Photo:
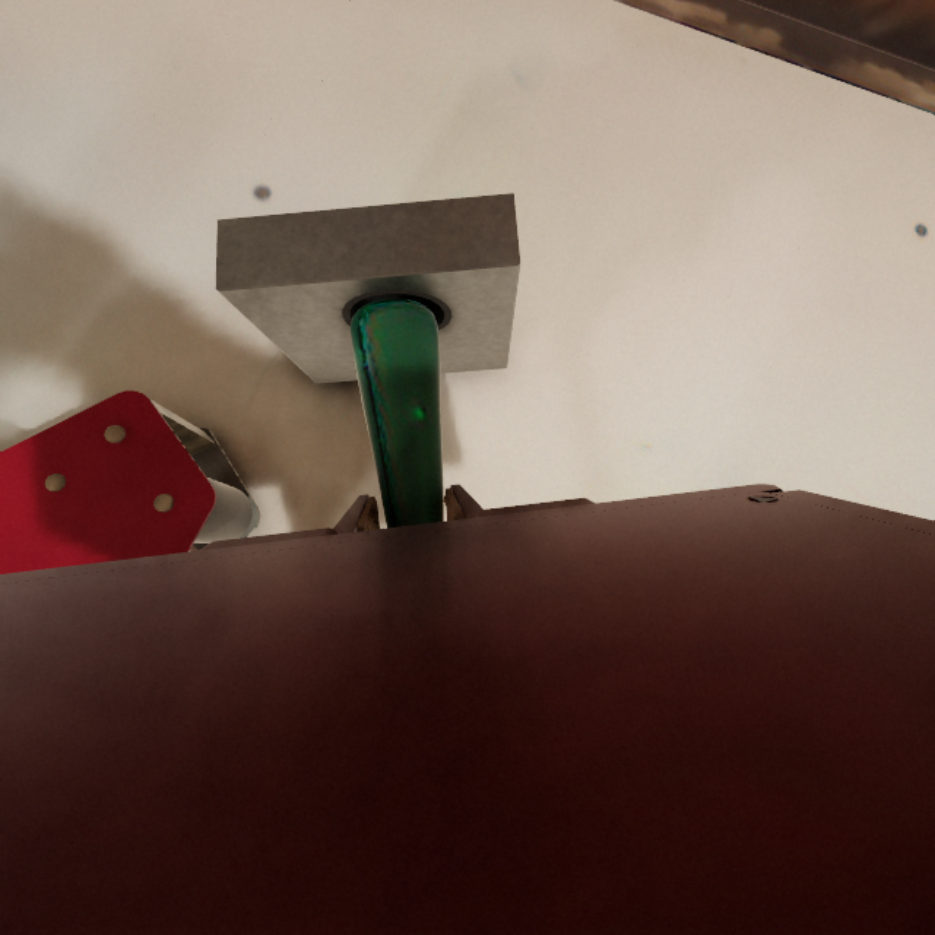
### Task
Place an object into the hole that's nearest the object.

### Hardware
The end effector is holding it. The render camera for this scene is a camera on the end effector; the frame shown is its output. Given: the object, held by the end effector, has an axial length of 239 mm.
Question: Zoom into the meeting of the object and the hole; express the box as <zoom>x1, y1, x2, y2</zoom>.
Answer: <zoom>170, 200, 530, 560</zoom>
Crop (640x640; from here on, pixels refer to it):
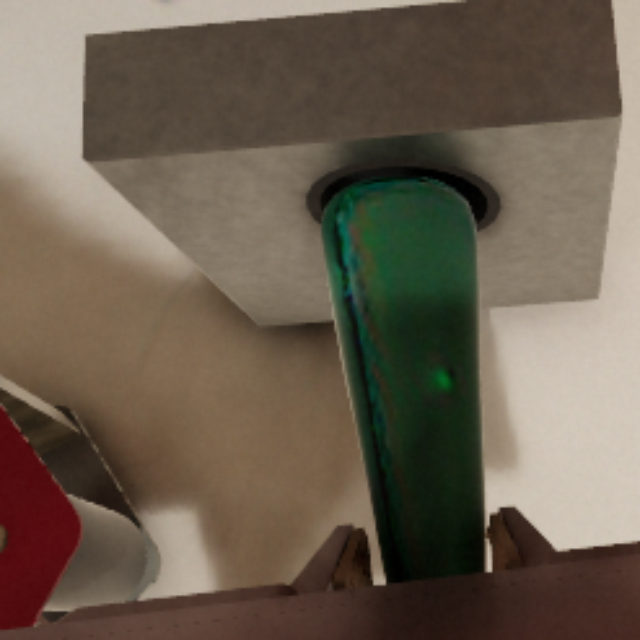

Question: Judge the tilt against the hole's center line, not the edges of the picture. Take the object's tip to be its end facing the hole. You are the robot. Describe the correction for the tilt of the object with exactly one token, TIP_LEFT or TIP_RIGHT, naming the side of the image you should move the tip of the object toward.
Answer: TIP_RIGHT
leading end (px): (396, 204)
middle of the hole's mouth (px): (405, 207)
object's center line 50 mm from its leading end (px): (422, 436)
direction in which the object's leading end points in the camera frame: [-0.13, -0.98, 0.16]

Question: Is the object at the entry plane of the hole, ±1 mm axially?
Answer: yes
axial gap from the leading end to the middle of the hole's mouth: 0.0 cm
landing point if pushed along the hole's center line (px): (396, 202)
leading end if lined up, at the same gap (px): (405, 209)
